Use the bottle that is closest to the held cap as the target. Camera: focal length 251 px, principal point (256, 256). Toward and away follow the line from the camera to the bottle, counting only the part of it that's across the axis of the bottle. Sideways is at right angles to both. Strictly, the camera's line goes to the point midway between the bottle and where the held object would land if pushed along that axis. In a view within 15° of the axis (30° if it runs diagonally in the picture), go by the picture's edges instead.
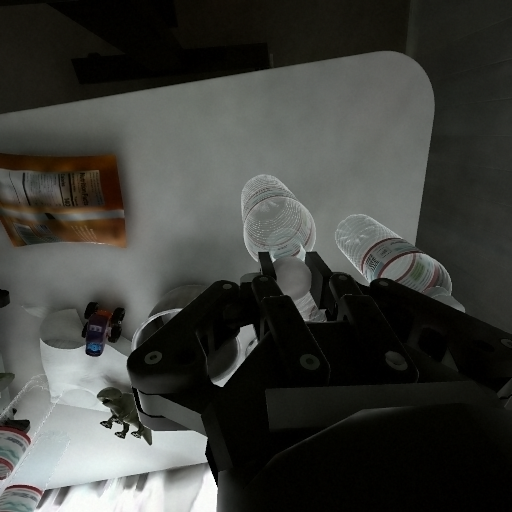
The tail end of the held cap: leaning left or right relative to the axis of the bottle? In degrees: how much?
Right, 5°

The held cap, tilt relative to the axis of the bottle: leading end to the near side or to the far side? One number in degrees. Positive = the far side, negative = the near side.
11

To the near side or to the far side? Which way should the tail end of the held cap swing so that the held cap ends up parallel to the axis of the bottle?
Far side

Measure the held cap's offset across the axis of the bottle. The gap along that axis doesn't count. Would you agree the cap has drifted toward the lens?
No

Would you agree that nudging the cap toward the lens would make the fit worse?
No

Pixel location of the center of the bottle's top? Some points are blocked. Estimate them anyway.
(286, 252)

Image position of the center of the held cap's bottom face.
(287, 276)

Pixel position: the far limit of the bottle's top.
(292, 267)

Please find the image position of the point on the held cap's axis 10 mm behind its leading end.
(291, 281)

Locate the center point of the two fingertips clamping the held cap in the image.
(286, 264)

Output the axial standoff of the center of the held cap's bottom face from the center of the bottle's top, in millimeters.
27 mm

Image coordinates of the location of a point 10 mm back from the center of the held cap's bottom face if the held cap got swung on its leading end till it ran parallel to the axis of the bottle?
(291, 284)

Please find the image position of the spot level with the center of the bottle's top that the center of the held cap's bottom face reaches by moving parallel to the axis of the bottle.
(281, 257)

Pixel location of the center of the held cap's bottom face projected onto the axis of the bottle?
(294, 269)
